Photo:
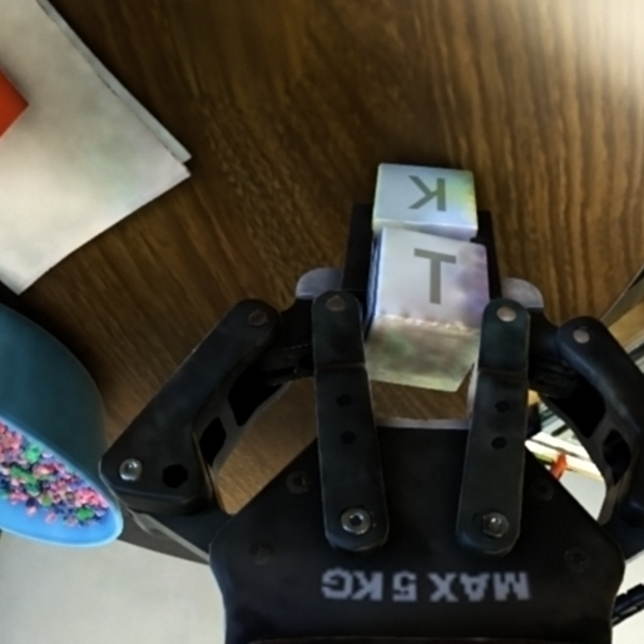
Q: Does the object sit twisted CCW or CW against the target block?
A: It sits twisted 11° CW.
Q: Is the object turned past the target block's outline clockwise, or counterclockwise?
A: clockwise
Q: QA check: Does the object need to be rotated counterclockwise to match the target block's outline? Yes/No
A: Yes
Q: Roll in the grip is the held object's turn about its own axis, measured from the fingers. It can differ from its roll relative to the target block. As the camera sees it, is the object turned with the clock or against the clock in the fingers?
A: with
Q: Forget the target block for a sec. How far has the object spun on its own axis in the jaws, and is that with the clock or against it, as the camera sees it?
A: 11 degrees with the clock
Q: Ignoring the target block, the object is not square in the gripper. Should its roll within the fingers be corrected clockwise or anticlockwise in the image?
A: Anticlockwise
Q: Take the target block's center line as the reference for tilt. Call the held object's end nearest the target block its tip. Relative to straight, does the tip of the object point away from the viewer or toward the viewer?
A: toward
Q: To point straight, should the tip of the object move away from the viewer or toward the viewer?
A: away
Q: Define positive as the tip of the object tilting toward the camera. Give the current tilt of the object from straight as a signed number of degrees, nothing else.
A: 4
